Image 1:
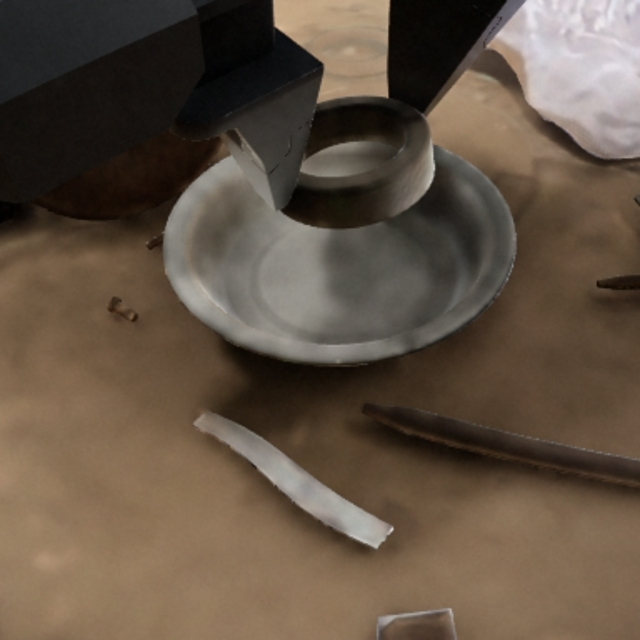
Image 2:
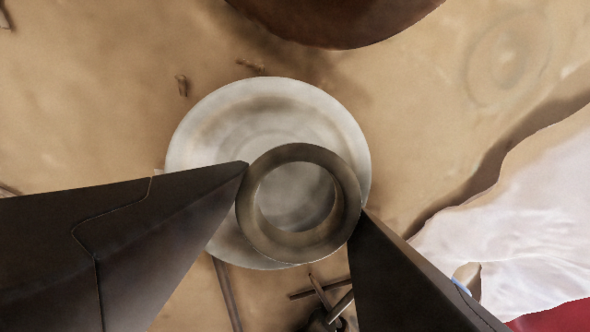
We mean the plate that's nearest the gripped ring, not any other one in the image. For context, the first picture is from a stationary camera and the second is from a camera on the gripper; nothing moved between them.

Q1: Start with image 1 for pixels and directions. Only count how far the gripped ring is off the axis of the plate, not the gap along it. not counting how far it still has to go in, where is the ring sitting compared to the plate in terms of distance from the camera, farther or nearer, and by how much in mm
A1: farther, 8.6 mm
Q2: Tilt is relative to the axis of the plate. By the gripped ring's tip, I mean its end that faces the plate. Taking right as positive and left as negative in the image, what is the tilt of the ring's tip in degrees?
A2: 7°
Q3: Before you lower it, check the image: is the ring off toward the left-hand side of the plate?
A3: No
